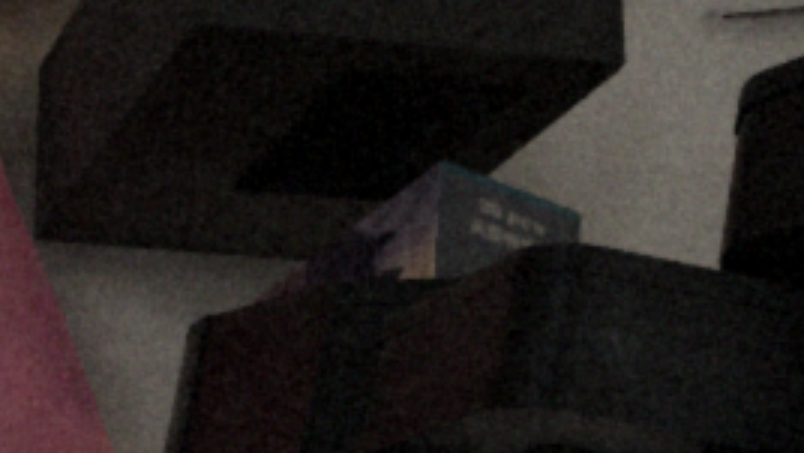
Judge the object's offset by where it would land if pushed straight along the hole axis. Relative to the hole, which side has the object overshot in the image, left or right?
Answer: Right

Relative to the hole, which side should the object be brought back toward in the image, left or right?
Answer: Left

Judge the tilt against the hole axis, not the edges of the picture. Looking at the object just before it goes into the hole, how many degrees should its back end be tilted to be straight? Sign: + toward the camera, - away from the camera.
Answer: -14°

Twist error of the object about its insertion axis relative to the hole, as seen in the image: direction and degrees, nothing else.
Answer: clockwise 13°

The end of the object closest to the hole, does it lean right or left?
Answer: It leans right.

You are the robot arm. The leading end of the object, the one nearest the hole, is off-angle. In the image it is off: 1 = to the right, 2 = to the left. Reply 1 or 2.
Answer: 1
